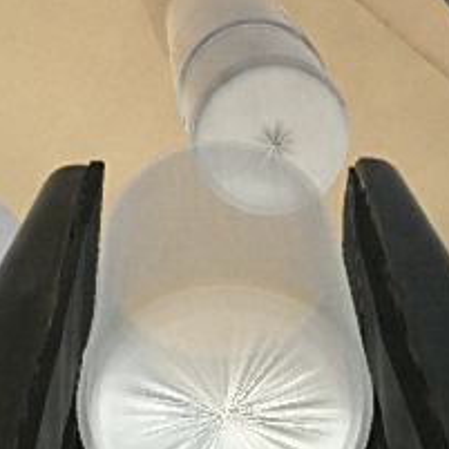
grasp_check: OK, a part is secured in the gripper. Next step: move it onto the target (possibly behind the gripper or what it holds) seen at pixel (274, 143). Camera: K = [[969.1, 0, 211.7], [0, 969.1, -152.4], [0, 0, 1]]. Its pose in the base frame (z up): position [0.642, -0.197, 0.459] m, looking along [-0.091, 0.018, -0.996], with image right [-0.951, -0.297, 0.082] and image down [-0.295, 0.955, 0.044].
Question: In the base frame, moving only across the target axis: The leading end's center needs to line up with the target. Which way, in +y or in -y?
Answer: -y
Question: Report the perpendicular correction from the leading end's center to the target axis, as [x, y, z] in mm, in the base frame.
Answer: [-9.7, -4.2, 0.0]
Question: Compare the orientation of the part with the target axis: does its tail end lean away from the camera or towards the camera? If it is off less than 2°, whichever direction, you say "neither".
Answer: Away
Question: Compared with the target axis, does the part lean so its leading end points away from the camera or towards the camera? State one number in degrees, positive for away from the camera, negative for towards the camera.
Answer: -4
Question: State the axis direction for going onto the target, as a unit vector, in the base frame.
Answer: [0.00, 0.00, -1.00]
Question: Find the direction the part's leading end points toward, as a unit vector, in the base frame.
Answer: [-0.04, -0.11, -0.99]
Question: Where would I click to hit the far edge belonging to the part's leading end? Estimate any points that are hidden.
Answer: [252, 355]
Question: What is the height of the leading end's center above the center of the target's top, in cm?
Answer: 2.98 cm
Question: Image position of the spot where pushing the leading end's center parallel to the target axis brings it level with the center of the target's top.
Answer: [200, 154]
